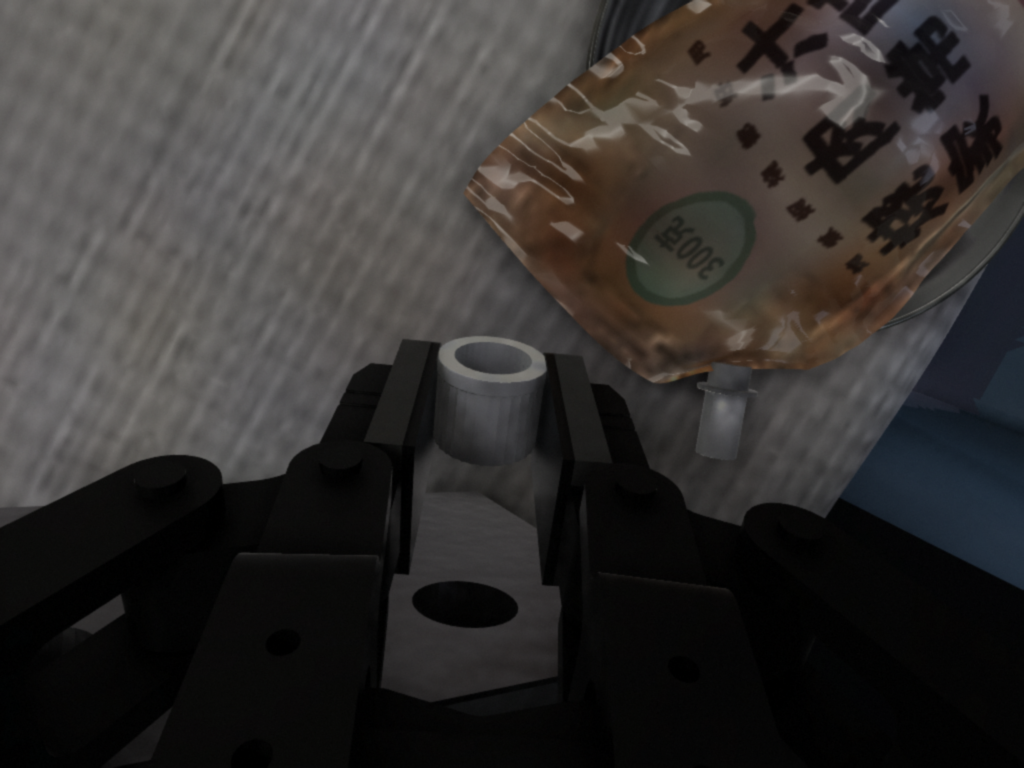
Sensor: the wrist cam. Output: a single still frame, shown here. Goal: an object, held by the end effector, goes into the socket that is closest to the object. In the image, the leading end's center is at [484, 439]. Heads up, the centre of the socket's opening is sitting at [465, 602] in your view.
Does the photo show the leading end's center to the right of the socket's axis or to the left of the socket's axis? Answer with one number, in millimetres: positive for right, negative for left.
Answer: 0

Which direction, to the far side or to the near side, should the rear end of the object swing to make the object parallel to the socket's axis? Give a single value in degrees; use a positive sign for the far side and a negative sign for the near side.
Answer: 20

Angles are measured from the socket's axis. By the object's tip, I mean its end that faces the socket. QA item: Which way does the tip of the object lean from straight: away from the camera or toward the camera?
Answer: The tip leans 20° away from the camera.
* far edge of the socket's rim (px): [467, 581]
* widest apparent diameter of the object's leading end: 103 px
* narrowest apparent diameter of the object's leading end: 53 px
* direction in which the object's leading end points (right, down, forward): [-0.11, 0.89, 0.44]
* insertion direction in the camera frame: [-0.11, 0.99, 0.10]

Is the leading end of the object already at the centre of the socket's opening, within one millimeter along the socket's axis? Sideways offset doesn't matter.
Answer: no
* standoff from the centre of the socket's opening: 31 mm
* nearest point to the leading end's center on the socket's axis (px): [483, 439]
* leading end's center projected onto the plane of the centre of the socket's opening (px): [465, 602]
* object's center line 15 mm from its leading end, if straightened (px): [493, 358]
